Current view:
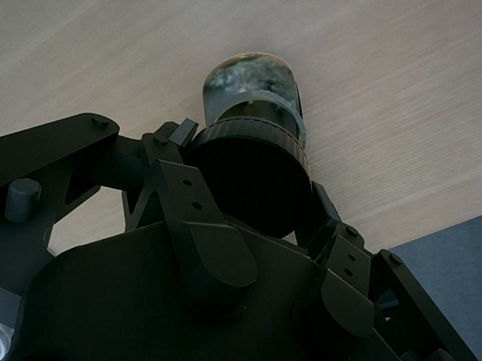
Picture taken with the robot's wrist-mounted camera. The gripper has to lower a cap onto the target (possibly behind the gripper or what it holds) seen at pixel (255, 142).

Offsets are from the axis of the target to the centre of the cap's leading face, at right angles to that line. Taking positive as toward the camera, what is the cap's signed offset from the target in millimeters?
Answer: -3.8 mm
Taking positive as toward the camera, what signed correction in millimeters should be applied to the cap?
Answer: +3.8 mm
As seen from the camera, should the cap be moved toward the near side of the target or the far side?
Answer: near
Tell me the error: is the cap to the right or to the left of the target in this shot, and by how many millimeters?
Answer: To the left, 6.7 millimeters
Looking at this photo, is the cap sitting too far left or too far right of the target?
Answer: It's sitting too far left.
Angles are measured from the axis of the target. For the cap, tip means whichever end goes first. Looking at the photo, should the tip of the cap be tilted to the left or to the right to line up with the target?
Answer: To the left.
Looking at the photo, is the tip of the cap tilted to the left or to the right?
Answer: To the right.
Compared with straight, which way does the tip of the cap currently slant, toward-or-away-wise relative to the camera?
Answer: Toward the camera
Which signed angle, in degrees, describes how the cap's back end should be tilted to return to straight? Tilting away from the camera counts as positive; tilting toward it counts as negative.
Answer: -6°
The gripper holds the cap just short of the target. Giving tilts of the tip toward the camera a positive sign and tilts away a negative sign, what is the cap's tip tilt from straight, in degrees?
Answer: +6°
